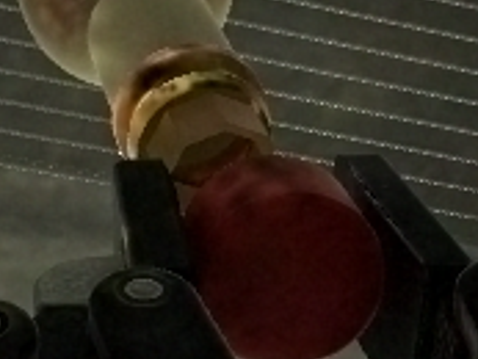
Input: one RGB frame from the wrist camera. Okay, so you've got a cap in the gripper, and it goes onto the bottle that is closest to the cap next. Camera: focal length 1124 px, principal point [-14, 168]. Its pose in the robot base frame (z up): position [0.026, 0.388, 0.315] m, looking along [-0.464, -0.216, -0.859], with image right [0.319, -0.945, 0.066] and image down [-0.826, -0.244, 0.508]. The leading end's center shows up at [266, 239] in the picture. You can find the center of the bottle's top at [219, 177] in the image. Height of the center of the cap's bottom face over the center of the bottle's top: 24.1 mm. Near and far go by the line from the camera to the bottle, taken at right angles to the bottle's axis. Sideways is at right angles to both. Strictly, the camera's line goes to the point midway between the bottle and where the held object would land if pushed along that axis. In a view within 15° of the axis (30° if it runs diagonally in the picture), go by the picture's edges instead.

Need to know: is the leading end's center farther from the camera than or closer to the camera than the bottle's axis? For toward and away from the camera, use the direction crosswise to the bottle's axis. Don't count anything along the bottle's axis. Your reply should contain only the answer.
Closer
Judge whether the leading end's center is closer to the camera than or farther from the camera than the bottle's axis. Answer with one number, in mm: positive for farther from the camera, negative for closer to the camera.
-4
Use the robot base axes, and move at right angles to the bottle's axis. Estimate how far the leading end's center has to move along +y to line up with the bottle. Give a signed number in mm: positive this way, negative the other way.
-2
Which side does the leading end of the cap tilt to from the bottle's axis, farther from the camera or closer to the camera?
Farther
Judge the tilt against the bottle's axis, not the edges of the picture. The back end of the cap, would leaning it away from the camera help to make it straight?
Yes
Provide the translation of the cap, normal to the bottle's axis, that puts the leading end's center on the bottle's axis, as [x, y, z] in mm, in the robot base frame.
[-4.5, -1.6, 0.0]
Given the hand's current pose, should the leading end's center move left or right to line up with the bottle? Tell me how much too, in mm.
2 mm left
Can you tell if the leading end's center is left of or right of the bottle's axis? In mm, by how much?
2 mm right
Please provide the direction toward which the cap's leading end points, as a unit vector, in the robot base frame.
[-0.13, -0.11, -0.98]
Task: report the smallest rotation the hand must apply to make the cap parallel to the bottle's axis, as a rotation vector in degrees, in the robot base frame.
[6, -8, 0]
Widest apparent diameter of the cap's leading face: 182 px
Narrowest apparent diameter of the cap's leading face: 161 px
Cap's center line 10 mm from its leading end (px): [285, 272]
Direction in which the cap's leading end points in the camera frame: [0.00, -0.36, 0.93]
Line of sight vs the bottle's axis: 35 deg
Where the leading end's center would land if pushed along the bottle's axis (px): [222, 151]
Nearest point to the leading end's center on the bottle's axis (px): [262, 267]
